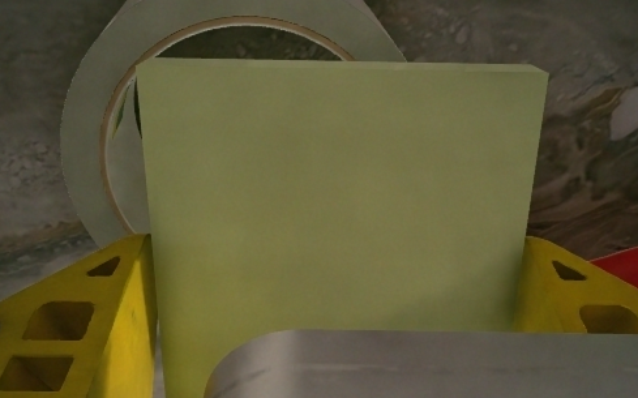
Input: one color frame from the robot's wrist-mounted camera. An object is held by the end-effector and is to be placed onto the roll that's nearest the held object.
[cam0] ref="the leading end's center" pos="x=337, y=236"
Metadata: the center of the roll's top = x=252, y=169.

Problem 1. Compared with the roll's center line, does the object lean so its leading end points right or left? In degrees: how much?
Right, 4.2 degrees
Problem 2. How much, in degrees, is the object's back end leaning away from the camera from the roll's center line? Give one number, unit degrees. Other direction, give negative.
-8.2
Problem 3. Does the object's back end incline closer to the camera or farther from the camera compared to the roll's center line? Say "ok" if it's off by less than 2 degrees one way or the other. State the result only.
Closer
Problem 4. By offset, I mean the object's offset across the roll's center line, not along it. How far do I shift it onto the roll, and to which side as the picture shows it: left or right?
18.7 mm to the left
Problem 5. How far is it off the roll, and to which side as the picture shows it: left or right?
18.7 mm to the right
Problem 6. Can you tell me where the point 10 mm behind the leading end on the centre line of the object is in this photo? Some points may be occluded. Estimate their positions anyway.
x=338, y=254
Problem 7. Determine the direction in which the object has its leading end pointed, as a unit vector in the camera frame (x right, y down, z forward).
[-0.02, -0.40, 0.91]
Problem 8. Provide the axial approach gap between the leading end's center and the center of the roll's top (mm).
41.1 mm
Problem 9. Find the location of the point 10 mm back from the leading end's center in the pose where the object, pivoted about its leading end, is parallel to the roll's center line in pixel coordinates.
x=342, y=260
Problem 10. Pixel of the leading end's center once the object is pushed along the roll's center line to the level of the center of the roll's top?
x=320, y=162
